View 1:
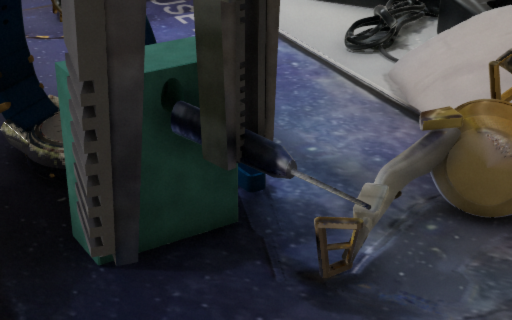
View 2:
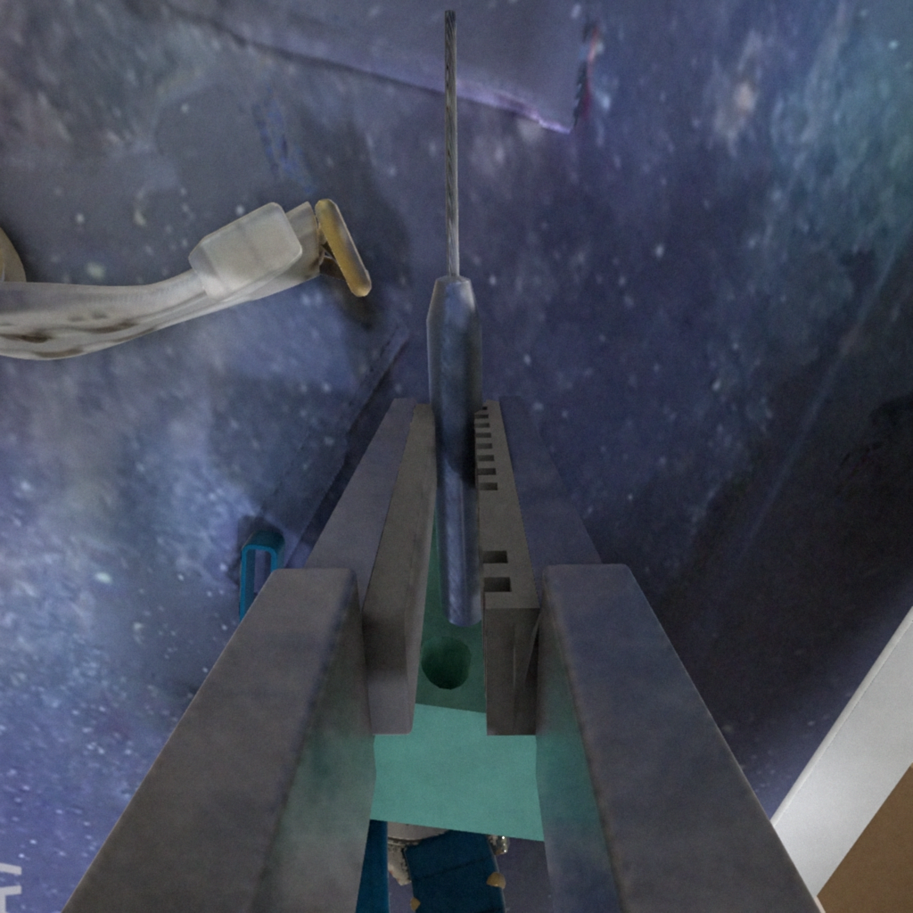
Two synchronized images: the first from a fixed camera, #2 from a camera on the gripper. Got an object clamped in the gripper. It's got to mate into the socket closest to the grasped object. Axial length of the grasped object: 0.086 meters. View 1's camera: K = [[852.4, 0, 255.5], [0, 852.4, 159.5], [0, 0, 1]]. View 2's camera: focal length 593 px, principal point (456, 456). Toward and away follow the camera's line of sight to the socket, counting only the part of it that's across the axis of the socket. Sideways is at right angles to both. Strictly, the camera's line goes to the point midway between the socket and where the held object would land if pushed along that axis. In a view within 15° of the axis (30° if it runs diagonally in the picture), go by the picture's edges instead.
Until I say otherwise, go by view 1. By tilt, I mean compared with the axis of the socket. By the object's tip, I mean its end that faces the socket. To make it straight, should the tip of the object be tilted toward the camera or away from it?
The tip should be tilted 8° away from the camera.
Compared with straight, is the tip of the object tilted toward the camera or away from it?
The tip is tilted 8° toward the camera.
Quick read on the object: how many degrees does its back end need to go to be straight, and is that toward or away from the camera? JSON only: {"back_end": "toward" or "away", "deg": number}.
{"back_end": "toward", "deg": 8}
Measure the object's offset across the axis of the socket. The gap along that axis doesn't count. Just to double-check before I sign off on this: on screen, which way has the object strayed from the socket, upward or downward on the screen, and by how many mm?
Downward, 5 mm
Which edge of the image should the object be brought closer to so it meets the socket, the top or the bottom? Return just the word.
top
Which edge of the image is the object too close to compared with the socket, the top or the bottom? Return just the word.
bottom
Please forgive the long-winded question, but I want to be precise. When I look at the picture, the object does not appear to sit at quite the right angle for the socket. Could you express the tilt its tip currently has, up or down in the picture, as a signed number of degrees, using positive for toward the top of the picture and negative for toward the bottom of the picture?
-8°
